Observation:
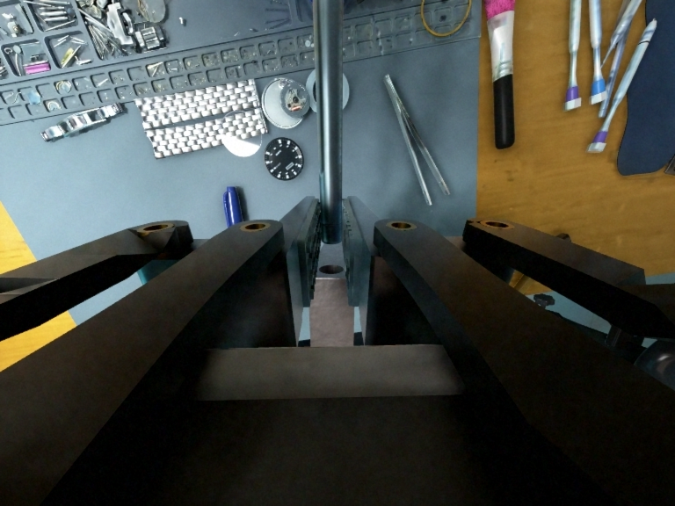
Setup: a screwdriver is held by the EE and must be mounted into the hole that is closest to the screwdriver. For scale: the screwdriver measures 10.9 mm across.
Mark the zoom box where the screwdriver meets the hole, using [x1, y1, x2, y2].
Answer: [250, 140, 410, 300]
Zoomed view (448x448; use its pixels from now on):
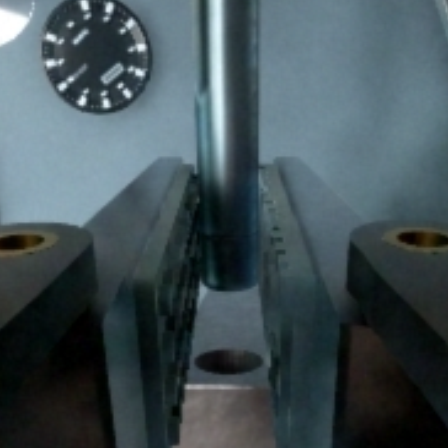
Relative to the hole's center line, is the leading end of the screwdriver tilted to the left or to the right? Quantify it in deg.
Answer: 0°
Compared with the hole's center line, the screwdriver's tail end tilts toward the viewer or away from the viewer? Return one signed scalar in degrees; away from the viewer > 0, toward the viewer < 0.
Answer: -7
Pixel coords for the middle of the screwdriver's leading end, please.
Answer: (230,282)
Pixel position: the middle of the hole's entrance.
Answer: (228,361)
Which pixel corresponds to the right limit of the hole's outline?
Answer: (263,360)
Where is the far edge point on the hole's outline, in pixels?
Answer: (228,348)
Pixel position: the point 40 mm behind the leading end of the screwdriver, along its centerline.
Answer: (226,53)
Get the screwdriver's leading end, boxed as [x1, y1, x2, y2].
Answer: [201, 272, 258, 292]
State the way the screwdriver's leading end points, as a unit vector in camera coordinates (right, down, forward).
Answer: [0.00, 0.91, 0.41]
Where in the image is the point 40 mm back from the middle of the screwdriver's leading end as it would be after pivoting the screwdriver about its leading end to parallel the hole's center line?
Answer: (227,55)
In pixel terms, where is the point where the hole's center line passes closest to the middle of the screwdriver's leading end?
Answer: (227,282)
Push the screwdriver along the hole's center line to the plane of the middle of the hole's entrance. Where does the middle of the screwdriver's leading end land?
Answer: (230,361)
